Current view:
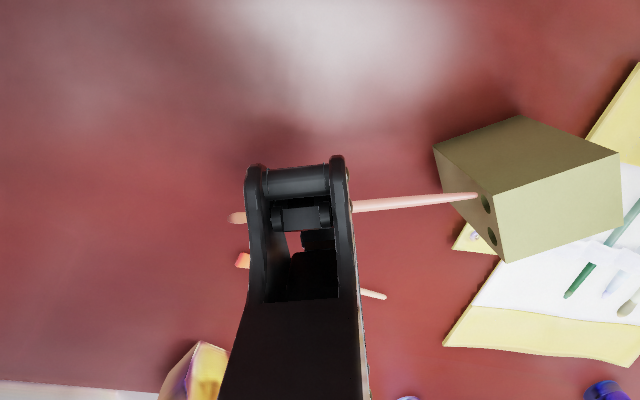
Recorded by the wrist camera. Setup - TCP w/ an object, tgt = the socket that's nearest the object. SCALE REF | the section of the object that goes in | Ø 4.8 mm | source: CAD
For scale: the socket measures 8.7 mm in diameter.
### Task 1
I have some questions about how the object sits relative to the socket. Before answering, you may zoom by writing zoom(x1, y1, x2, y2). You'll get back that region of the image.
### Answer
zoom(410, 140, 520, 250)
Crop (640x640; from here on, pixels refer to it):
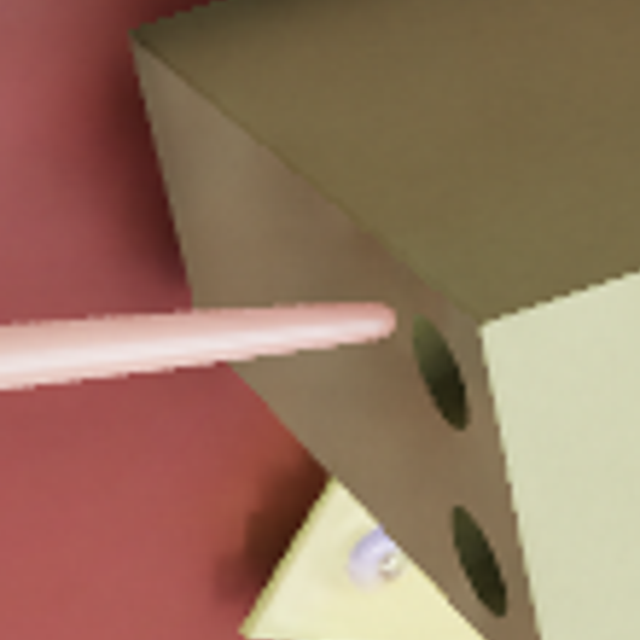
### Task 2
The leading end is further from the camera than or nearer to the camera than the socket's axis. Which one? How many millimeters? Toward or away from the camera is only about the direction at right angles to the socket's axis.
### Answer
1.6 mm further
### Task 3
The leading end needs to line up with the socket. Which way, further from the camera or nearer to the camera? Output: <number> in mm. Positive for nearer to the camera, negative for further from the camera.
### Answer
1.6
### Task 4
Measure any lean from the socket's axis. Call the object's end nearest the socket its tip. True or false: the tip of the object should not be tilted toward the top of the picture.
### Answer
False
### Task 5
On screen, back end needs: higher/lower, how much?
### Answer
Lower, 14°
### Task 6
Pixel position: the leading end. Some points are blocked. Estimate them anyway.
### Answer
[390, 318]
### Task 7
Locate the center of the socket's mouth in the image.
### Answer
[439, 372]
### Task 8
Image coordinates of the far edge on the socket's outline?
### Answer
[422, 377]
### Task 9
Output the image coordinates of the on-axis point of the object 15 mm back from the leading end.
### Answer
[179, 339]
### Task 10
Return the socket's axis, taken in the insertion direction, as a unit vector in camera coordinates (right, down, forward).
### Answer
[0.94, -0.33, -0.06]
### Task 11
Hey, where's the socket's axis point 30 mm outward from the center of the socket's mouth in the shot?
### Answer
[39, 509]
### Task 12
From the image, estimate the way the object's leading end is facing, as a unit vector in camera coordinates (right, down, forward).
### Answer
[0.99, -0.10, -0.09]
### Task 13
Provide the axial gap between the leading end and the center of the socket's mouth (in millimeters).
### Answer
1.4
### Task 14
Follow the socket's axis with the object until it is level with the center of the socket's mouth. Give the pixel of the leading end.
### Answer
[409, 312]
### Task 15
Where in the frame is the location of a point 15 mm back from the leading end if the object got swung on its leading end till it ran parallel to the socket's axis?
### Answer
[191, 386]
